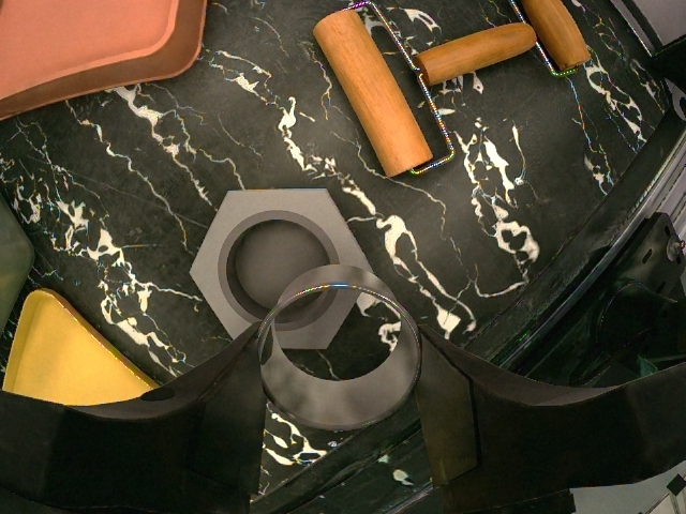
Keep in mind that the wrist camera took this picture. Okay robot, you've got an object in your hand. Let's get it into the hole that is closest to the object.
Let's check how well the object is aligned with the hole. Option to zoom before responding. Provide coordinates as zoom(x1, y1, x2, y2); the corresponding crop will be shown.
zoom(140, 60, 520, 440)
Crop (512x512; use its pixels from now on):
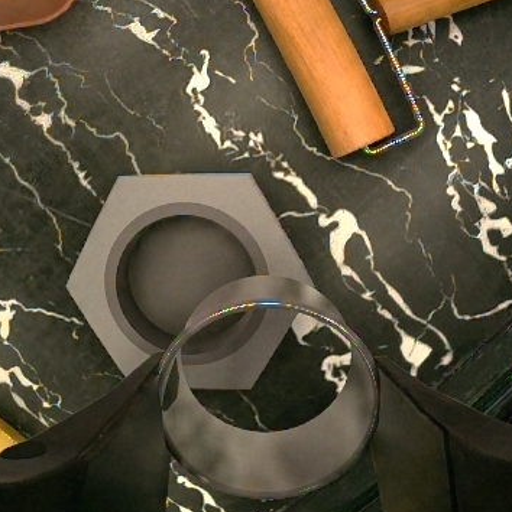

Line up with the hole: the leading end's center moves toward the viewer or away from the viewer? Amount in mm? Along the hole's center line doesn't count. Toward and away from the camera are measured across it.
Toward, 5 mm

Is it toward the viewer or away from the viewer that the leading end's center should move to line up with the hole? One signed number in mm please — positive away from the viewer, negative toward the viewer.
-5

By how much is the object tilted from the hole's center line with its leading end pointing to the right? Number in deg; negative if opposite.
0

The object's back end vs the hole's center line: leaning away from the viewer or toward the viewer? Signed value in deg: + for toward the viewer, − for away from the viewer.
-1
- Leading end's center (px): (266, 359)
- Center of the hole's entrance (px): (185, 287)
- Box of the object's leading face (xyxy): [180, 276, 352, 432]
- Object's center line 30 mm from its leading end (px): (267, 402)
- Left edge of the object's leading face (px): (181, 338)
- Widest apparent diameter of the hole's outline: 143 px
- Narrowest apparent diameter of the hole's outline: 137 px
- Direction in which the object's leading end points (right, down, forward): [-0.03, -0.21, 0.98]
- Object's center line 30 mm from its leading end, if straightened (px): (267, 401)
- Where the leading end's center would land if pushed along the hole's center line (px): (264, 320)
